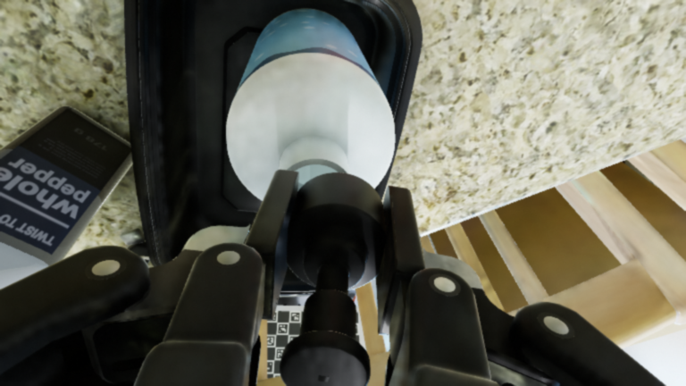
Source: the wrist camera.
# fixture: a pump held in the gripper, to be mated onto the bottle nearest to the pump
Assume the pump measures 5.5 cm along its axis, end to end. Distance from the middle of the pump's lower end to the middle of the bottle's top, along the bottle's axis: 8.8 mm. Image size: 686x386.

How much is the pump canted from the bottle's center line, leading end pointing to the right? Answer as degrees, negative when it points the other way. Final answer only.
7
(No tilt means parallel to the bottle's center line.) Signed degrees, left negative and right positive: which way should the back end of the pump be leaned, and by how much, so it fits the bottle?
+7°
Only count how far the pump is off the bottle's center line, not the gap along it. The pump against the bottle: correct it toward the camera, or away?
toward the camera
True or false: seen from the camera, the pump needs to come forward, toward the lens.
True
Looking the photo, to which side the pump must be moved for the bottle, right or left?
Left
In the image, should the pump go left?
Yes
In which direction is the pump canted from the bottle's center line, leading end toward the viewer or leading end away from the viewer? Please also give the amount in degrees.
away, 7 deg
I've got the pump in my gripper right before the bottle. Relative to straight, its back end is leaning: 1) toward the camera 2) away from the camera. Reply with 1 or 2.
1
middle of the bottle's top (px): (315, 192)
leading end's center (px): (338, 213)
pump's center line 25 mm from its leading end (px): (333, 265)
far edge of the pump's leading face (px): (340, 250)
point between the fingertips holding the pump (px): (339, 208)
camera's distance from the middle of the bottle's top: 12.1 cm
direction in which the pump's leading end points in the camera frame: [0.03, -0.46, 0.89]
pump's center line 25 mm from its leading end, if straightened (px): (345, 274)
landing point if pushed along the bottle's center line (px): (335, 196)
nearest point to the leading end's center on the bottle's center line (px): (316, 208)
